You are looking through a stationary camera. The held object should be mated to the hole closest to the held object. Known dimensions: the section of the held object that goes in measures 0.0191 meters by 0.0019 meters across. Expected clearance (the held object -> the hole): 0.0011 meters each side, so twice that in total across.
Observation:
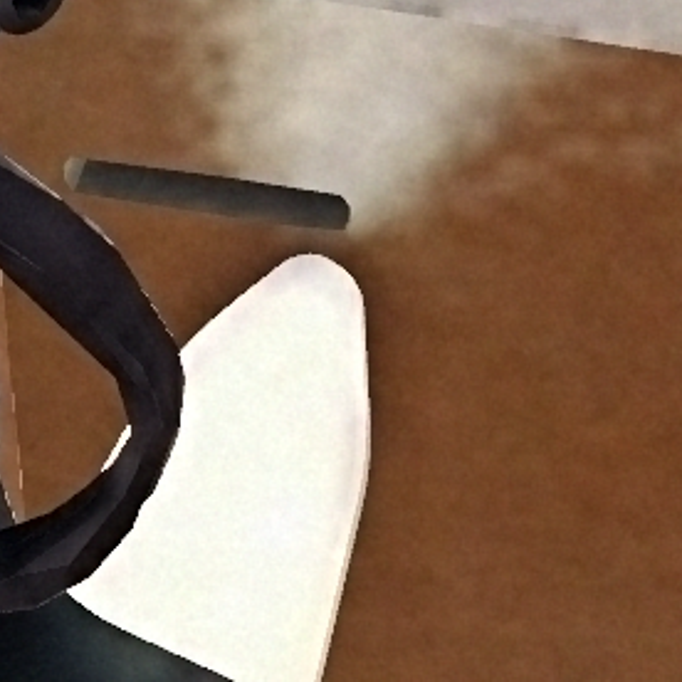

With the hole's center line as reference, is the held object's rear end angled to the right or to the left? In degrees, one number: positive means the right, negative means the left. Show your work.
Leading end at (312, 257)
30 mm back along its center line: (197, 559)
If it were straight, that would be at (201, 561)
The difference has a component of 3.9 px to the left
At about 14.54 px/mm, that's 3.9 / 14.54 = 0.3 mm
Its rear end leans asin(0.3 / 30) = 1° that way, so its leading end points to the right
So: -1
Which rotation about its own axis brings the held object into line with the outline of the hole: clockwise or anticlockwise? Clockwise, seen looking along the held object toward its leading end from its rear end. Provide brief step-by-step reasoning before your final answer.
Across its leading end, its midline runs from (280, 261) to (345, 253)
Matched to the hole, that would run from (277, 251) to (348, 263)
So it's rolled about 21° anticlockwise
So: clockwise
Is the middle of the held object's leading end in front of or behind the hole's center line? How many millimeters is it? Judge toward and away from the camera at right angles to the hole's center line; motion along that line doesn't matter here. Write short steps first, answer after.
Leading end at (312, 257), hole at (207, 193)
Gap along the axis ≈ 1.8 mm
Pushed straight in, it lands at (319, 239)
Its miss has a component of 3.6 px away from the viewer
Scale that way ≈ 9.43 px/mm
Offset = 3.6 / 9.43 = 0.4 mm
So: behind, 0.4 mm
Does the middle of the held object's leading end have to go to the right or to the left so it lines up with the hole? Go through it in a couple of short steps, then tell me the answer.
Leading end at (312, 257), hole at (207, 193)
Gap along the axis ≈ 1.8 mm
Pushed straight in, it lands at (319, 239)
Its miss has a component of 121.2 px to the right
Scale that way ≈ 14.02 px/mm
Offset = 121.2 / 14.02 = 8.6 mm
So: left
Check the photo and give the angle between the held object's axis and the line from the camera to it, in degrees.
48°
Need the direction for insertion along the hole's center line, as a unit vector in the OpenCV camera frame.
[0.22, -0.67, 0.71]
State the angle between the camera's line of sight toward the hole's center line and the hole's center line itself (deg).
48°
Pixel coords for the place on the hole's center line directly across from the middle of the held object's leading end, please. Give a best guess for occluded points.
(200, 211)
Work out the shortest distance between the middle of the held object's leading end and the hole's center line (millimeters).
8.7 mm
